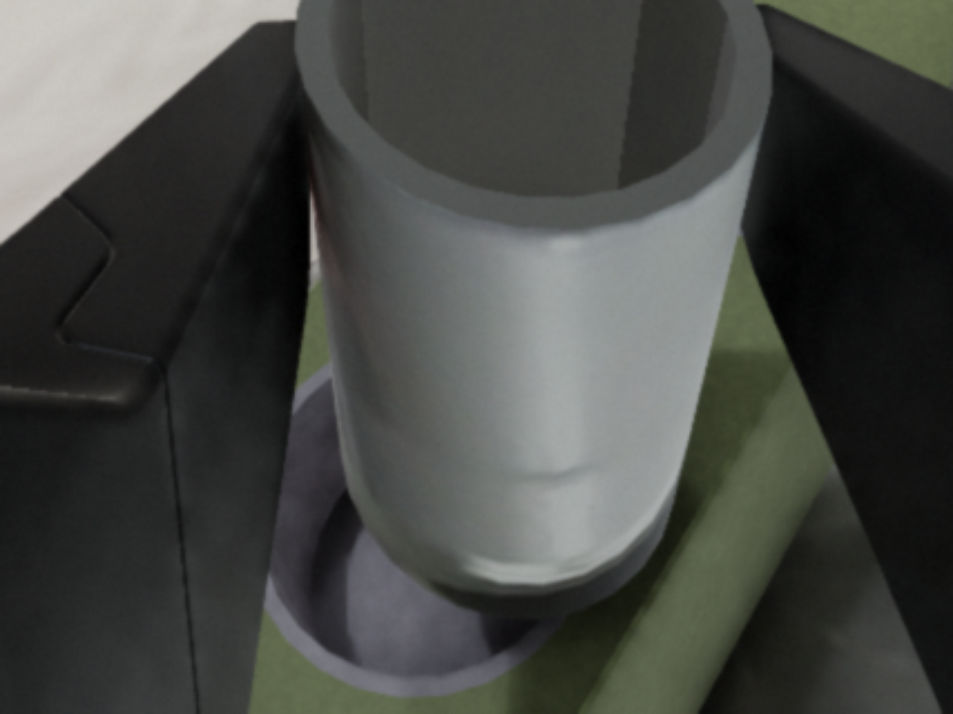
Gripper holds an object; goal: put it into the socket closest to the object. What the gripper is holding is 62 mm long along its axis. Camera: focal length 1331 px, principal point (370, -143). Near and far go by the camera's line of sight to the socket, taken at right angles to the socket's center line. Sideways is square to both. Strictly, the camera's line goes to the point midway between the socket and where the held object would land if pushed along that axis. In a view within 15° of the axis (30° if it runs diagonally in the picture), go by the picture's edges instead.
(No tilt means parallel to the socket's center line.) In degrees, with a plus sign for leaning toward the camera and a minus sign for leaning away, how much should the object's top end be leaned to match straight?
-5°
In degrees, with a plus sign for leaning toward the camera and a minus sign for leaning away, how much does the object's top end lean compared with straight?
+5°
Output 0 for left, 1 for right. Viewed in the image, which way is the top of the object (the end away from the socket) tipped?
1
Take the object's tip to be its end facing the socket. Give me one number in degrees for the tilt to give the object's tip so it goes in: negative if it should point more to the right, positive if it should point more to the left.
-11°
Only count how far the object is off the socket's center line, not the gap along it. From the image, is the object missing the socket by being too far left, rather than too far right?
No
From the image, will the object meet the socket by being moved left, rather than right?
Yes
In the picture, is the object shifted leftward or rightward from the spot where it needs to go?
It's shifted rightward.
